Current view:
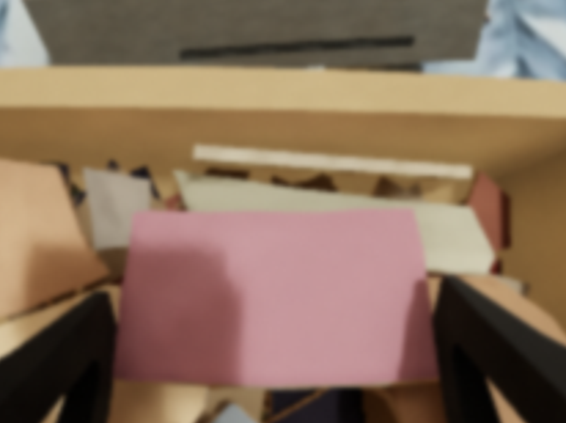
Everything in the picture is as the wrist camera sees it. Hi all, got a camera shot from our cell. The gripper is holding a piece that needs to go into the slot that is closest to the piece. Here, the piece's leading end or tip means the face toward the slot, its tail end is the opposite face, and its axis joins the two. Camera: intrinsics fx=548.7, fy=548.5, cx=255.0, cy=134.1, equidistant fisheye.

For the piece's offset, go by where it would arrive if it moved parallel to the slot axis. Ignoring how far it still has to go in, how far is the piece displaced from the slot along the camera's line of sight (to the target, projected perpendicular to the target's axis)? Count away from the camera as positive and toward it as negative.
+5 mm

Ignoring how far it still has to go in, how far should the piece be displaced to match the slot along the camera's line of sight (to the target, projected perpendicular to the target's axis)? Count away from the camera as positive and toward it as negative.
-5 mm

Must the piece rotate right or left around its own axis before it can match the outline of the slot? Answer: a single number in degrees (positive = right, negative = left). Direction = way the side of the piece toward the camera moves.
-4

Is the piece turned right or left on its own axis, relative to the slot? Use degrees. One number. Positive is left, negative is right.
-4

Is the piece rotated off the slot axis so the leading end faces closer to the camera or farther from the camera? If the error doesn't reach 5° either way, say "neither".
neither

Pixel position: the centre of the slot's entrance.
[296, 47]

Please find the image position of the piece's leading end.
[273, 213]

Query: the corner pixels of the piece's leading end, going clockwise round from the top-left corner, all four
[133, 210], [413, 205], [410, 212], [136, 216]

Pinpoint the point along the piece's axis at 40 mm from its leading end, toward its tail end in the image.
[274, 376]

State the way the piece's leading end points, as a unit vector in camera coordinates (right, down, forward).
[0.01, -0.79, 0.61]

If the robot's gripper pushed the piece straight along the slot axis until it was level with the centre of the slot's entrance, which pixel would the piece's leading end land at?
[271, 60]
